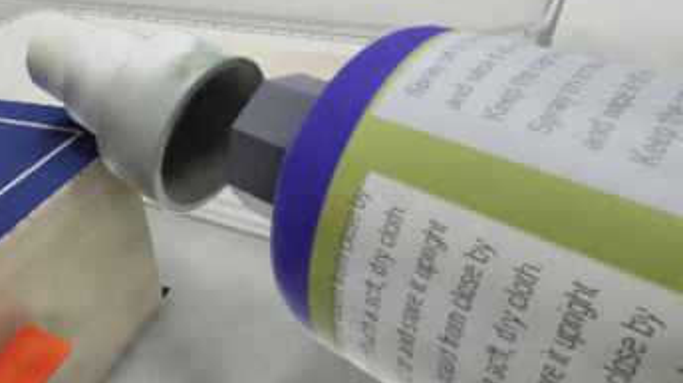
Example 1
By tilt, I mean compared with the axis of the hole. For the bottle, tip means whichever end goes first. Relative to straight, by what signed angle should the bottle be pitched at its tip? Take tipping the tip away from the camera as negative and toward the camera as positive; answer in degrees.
+8.9°
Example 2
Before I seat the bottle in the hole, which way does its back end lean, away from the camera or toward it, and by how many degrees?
Toward the camera, by 8.9 degrees.
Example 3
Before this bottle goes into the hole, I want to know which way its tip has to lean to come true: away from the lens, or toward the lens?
Toward the lens
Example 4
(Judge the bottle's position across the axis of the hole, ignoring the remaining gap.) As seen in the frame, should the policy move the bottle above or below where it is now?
Below
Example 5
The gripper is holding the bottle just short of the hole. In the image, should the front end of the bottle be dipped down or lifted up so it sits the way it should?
up
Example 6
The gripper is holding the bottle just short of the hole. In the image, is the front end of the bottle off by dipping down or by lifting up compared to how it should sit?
down
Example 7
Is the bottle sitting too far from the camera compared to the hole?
Yes
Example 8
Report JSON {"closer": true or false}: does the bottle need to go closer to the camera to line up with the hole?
{"closer": true}
